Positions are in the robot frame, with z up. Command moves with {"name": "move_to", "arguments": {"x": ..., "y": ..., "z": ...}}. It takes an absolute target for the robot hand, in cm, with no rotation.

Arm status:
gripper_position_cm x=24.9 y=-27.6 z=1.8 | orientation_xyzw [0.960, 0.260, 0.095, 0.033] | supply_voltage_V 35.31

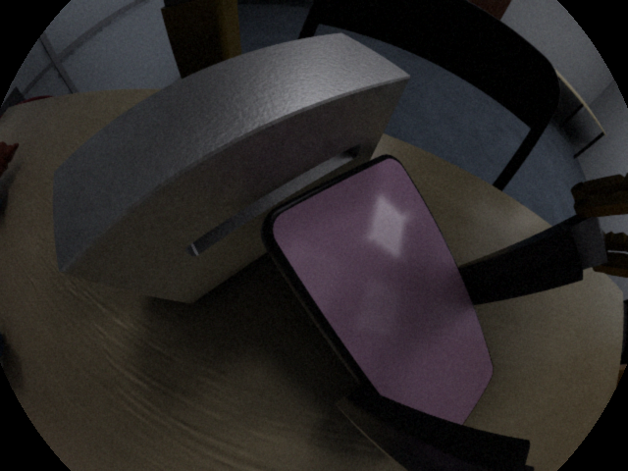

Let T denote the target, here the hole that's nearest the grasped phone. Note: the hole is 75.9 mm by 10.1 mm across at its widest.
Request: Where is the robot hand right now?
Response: x=24.9 y=-27.6 z=1.8

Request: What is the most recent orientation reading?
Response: [0.960, 0.260, 0.095, 0.033]
